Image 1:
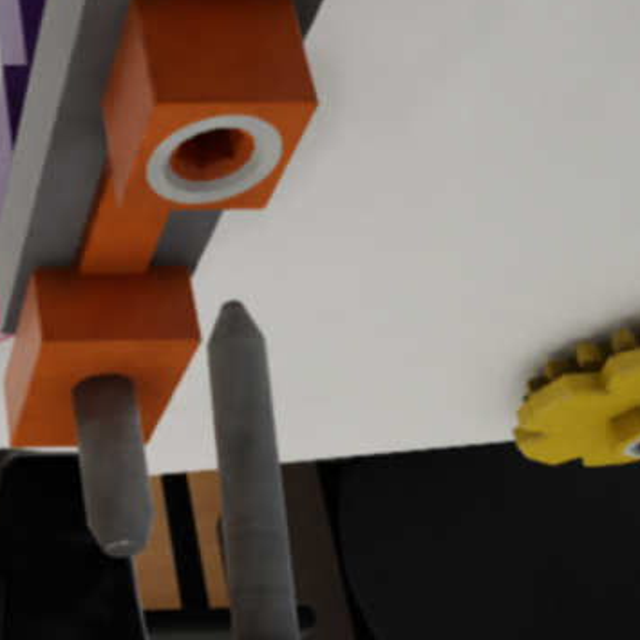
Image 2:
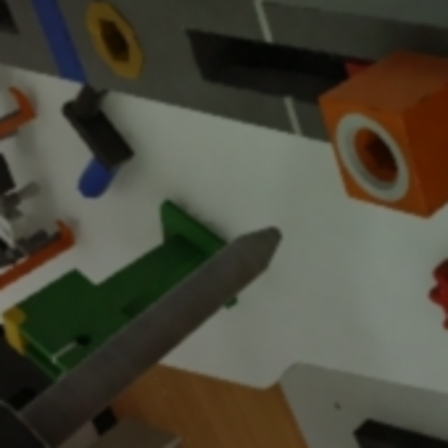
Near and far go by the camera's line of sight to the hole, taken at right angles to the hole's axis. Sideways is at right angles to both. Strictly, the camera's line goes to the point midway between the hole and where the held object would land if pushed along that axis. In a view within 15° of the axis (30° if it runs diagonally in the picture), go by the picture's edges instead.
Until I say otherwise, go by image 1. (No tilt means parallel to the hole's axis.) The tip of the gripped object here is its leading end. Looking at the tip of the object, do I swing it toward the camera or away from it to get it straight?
Away
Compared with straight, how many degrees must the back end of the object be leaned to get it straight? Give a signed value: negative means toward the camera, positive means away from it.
-2°
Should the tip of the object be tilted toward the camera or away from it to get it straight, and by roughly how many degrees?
Away from the camera, 2°
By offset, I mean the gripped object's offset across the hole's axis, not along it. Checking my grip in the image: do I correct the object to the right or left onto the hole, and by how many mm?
Right, 1.1 mm
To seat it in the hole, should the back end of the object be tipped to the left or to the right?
right
